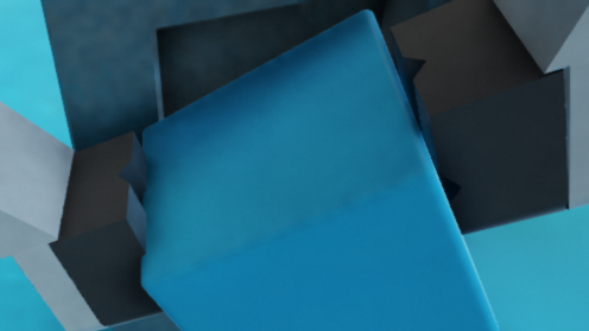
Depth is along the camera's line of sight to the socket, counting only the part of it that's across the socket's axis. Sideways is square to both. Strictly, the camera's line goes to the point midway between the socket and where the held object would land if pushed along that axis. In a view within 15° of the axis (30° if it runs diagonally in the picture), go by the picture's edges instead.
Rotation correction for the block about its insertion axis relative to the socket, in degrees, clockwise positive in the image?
+25
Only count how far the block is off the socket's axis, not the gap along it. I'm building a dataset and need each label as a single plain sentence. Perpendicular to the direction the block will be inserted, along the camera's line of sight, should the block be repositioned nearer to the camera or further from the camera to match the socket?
It should be repositioned nearer to the camera.
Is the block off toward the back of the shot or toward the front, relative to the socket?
Toward the back
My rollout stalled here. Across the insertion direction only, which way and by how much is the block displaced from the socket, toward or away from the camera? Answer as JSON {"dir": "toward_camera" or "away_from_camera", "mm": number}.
{"dir": "away_from_camera", "mm": 1.9}
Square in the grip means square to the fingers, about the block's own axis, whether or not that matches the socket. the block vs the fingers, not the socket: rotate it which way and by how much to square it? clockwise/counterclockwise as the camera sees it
clockwise, 8°
